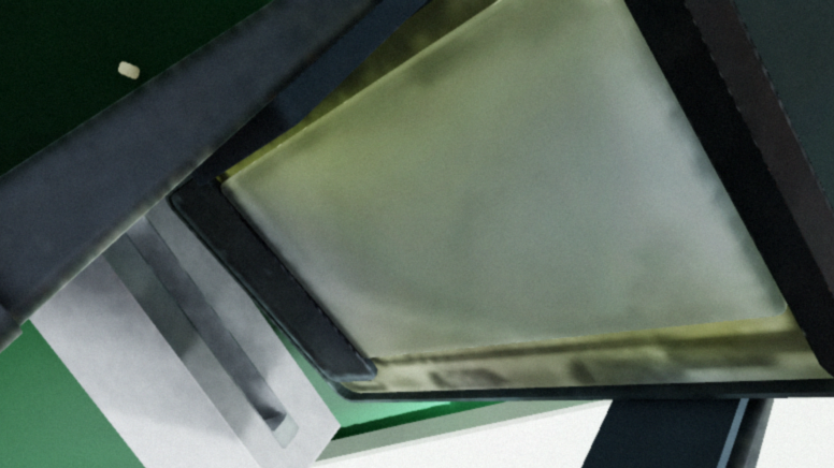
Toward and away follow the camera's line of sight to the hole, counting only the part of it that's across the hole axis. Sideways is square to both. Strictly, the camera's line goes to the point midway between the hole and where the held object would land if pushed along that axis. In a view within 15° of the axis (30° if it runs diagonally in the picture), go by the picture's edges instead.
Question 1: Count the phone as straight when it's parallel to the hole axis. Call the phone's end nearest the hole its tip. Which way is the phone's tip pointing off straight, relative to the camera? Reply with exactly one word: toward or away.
away
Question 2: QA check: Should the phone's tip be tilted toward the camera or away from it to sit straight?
The tip should be tilted 12° toward the camera.
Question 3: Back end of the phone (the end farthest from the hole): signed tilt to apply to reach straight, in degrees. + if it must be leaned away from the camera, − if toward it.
12°
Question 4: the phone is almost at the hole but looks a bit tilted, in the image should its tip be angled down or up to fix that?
its tip should be angled down.
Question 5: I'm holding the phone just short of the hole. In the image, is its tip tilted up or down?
Up
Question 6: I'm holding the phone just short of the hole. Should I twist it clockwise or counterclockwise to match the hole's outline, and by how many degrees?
Clockwise, 10 degrees.
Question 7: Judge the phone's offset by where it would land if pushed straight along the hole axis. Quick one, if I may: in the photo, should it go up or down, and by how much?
Up, 2 mm
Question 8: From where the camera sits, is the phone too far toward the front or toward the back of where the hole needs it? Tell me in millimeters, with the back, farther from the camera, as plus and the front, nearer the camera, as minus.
+1 mm
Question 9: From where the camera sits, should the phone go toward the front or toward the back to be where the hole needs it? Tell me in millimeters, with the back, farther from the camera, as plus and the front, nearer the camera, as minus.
-1 mm
